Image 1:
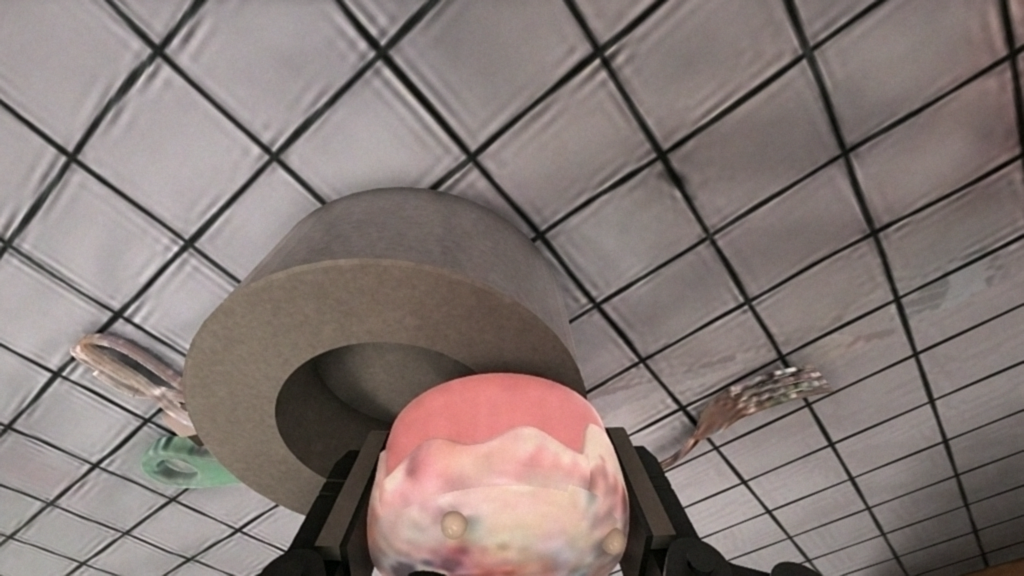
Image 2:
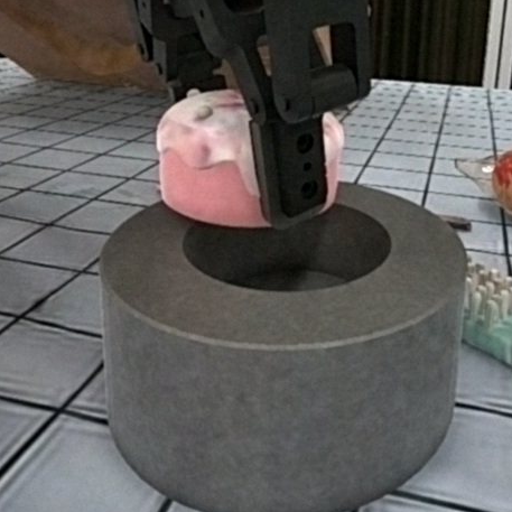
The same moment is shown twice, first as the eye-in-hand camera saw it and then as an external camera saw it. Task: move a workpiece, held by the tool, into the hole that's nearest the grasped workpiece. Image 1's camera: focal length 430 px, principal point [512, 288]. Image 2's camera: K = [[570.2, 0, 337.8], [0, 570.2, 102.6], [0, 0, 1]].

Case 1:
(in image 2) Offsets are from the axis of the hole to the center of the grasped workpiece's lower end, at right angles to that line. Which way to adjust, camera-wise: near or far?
Near.
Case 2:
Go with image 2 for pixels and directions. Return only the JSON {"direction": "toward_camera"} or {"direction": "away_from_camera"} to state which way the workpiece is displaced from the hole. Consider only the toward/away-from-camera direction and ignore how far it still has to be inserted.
{"direction": "away_from_camera"}
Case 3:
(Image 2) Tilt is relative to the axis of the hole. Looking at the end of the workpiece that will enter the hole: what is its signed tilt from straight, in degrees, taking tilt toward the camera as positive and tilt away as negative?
2°
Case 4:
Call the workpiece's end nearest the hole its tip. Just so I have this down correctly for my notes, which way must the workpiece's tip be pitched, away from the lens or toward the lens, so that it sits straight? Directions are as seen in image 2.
Away
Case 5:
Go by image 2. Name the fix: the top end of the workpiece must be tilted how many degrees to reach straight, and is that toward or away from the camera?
2 degrees toward the camera
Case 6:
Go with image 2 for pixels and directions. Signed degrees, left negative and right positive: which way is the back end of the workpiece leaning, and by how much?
+2°
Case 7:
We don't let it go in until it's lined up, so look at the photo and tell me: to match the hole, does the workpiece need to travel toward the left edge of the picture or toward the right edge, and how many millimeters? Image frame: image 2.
Toward the right edge, 14 mm
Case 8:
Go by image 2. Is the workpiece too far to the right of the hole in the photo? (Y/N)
N
